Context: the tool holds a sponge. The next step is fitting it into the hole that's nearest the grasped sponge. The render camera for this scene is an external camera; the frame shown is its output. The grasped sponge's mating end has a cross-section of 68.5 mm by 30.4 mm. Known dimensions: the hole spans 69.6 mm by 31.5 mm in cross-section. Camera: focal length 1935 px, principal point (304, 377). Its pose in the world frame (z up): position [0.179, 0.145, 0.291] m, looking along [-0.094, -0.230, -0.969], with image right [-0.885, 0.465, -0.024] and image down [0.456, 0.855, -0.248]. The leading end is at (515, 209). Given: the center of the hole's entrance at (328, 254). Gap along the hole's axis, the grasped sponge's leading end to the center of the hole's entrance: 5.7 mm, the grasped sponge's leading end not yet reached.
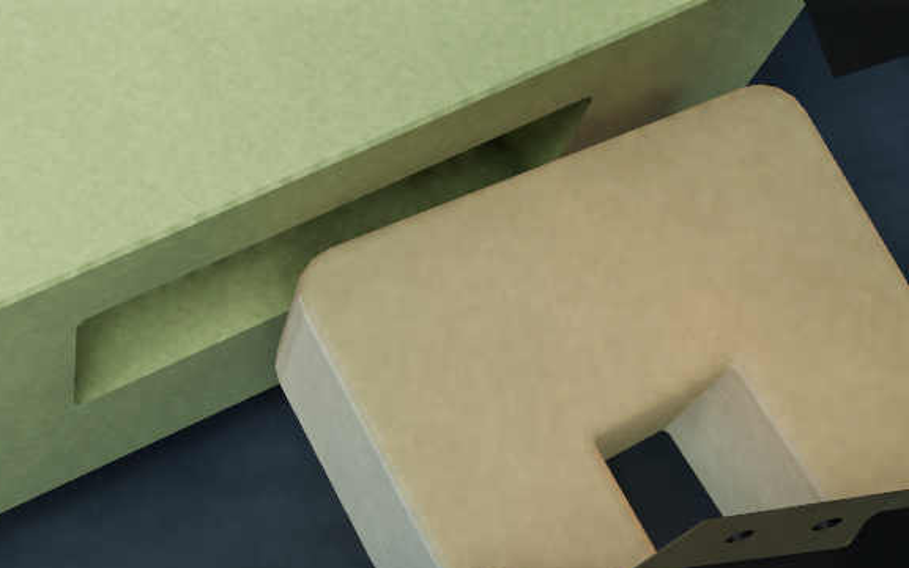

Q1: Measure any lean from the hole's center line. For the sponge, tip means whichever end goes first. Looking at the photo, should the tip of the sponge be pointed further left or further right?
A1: It should be pointed further left.
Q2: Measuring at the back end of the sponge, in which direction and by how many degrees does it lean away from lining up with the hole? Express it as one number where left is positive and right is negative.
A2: +3.3°
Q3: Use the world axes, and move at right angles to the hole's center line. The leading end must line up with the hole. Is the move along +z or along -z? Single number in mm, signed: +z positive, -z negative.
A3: 1
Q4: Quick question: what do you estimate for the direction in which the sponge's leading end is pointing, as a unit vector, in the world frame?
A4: [-0.06, -1.00, 0.01]
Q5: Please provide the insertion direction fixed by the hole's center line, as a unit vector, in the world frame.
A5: [0.00, -1.00, 0.00]
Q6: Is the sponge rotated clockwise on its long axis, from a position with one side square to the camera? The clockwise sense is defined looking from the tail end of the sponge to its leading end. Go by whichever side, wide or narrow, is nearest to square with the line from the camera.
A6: yes
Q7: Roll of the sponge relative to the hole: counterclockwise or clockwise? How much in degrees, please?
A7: counterclockwise, 1.1 degrees
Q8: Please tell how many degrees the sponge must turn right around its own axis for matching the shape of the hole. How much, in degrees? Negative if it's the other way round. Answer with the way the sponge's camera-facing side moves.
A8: 1.1
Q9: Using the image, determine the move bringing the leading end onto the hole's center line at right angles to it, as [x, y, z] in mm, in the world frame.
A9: [23.5, 0.0, 0.6]
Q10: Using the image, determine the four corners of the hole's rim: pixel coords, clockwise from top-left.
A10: (76, 322), (596, 92), (535, 198), (73, 408)
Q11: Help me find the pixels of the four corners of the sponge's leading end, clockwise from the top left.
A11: (299, 255), (772, 71), (696, 171), (273, 339)
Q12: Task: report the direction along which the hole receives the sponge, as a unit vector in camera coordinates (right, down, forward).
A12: [-0.47, -0.85, 0.23]
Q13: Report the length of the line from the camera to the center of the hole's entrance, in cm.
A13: 24.1 cm
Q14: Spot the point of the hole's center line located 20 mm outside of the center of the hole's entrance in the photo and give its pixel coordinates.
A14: (405, 391)
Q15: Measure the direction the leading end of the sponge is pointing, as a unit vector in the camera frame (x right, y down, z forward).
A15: [-0.41, -0.88, 0.23]
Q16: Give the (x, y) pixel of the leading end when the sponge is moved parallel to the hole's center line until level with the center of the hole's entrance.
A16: (493, 171)
